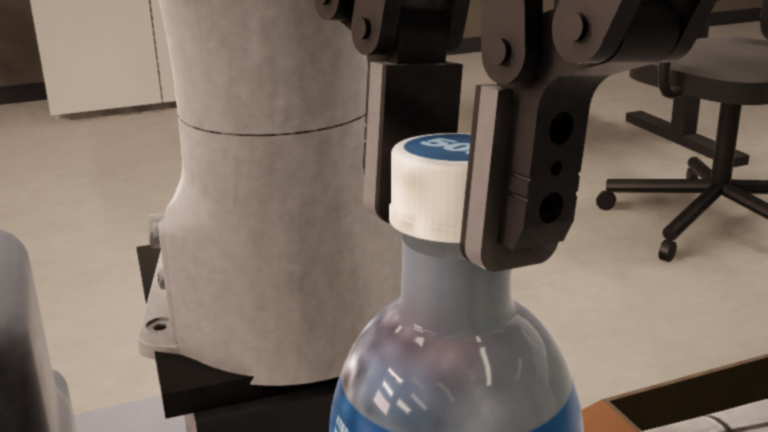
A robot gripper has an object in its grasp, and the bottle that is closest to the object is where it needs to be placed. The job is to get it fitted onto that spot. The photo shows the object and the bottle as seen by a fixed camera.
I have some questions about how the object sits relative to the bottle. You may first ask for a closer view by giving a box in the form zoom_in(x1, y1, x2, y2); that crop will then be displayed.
zoom_in(380, 100, 580, 300)
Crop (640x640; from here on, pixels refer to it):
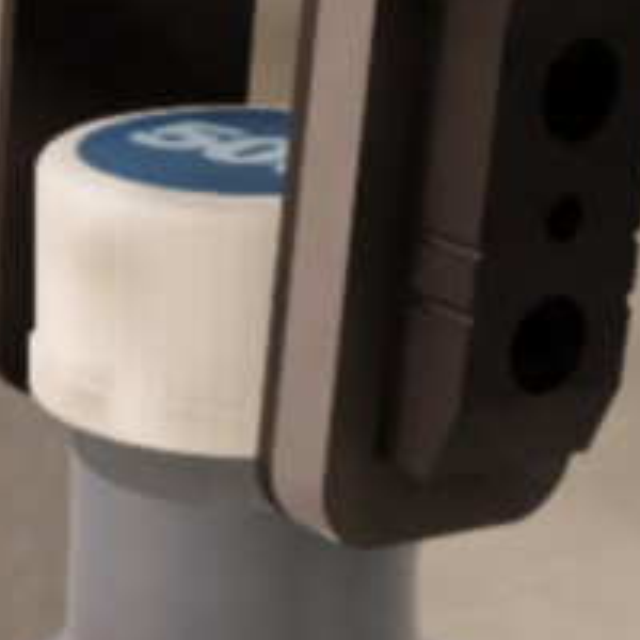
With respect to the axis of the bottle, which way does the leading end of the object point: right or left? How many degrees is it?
1° left
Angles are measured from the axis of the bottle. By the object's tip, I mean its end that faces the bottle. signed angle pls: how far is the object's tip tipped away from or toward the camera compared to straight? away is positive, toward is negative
-5°
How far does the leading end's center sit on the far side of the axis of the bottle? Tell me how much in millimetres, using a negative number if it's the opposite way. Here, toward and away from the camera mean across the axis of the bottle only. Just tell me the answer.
0.4
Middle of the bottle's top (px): [245, 433]
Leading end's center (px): [248, 383]
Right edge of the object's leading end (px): [470, 389]
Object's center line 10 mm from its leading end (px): [251, 248]
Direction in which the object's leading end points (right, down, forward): [0.00, 0.95, 0.32]
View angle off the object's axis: 71°
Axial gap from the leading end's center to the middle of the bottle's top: 3.7 mm
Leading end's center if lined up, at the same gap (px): [245, 385]
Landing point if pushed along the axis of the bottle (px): [248, 431]
